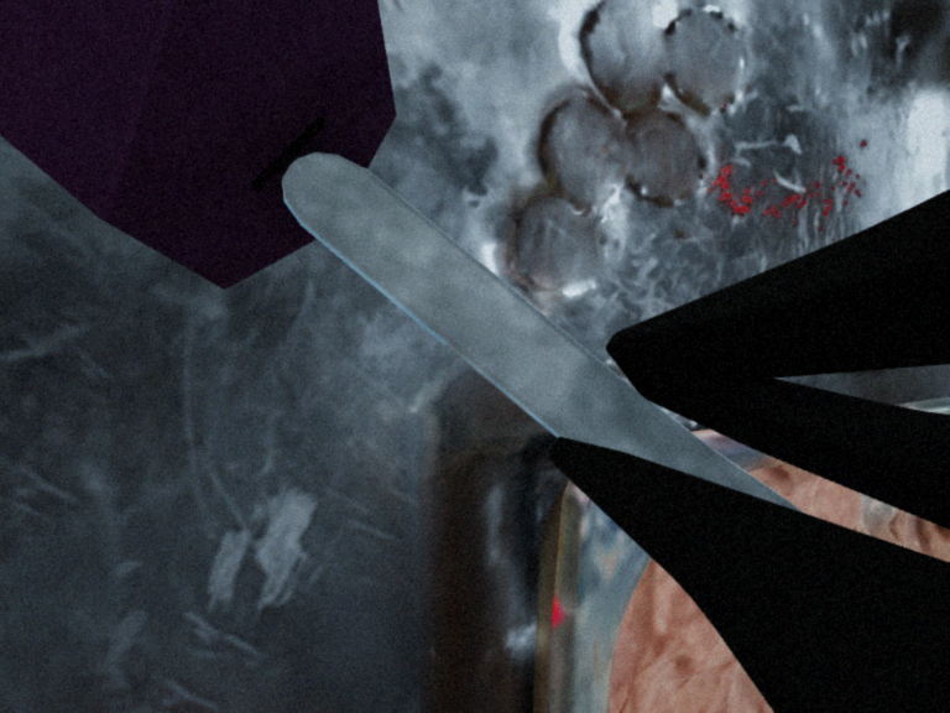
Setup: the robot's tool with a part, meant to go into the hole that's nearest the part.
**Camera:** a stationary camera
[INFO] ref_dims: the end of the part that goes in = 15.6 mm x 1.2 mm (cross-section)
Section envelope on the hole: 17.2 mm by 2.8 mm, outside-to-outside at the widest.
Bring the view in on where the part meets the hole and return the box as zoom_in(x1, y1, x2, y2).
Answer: zoom_in(200, 0, 620, 420)
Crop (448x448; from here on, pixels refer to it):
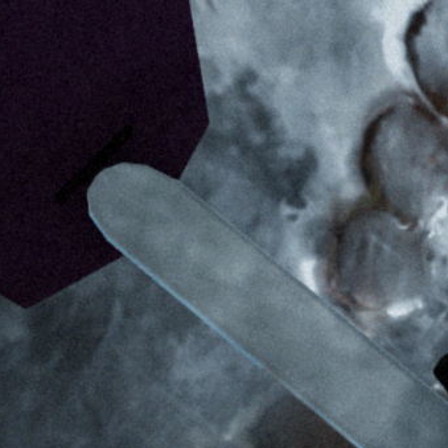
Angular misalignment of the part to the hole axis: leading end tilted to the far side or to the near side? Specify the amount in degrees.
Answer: 1° to the far side
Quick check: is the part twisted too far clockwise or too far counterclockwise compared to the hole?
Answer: clockwise
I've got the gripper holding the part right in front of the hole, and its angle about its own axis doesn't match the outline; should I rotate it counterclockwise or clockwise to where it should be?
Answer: Rotate it 9° counterclockwise.
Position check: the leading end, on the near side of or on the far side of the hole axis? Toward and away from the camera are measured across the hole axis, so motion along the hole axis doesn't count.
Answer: Far side
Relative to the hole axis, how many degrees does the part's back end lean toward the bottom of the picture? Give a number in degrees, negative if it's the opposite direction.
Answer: 0
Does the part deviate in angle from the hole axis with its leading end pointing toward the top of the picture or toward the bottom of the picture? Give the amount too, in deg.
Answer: 0°
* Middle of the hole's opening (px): (94, 164)
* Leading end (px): (101, 174)
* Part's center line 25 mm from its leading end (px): (220, 272)
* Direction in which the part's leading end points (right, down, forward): [-0.77, -0.64, 0.05]
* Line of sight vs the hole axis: 55°
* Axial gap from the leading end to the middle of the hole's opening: 0.4 mm
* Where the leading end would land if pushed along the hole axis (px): (99, 173)
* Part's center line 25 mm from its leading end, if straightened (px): (221, 272)
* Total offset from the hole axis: 2.2 mm
